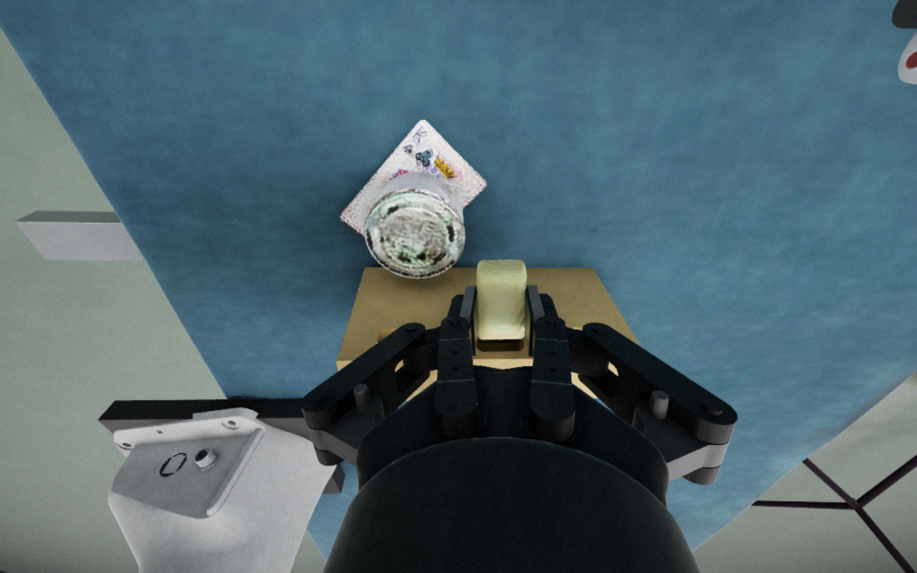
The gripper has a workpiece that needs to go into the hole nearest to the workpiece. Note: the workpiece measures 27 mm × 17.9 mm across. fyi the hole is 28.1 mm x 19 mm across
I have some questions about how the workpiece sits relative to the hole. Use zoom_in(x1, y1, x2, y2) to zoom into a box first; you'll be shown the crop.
zoom_in(410, 220, 560, 370)
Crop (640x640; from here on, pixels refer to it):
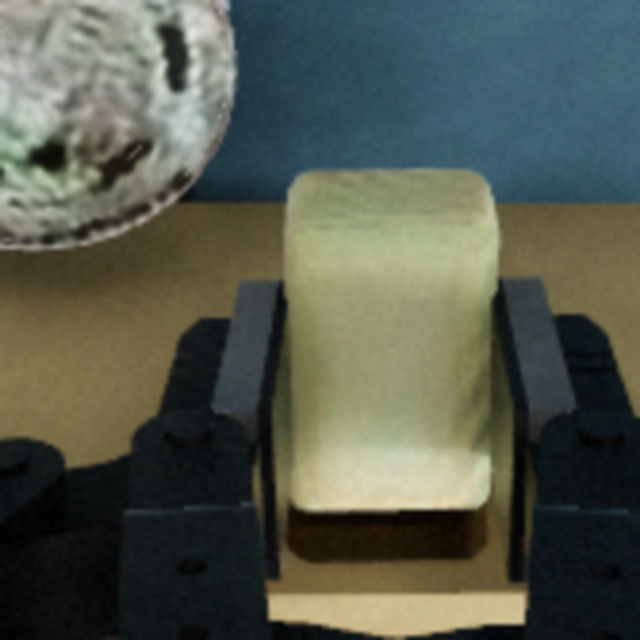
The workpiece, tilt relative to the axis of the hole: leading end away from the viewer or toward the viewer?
toward
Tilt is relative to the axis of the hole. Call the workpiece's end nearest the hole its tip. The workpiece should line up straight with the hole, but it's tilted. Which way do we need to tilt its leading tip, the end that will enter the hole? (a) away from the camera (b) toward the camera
a
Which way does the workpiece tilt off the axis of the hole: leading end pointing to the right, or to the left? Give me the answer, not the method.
right
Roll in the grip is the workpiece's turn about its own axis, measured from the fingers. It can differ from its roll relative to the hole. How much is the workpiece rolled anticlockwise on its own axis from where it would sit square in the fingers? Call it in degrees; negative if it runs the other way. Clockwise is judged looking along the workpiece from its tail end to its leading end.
1
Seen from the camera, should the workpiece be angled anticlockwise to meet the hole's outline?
Yes
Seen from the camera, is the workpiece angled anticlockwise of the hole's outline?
No
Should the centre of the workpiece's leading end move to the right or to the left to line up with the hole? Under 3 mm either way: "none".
none
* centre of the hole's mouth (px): (385, 509)
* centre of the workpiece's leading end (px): (391, 489)
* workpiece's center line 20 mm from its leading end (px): (389, 354)
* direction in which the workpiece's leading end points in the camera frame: [0.05, 0.92, 0.38]
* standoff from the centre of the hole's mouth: 3.7 mm
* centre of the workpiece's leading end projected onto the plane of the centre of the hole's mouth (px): (388, 509)
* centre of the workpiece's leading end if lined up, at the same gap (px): (388, 489)
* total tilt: 16°
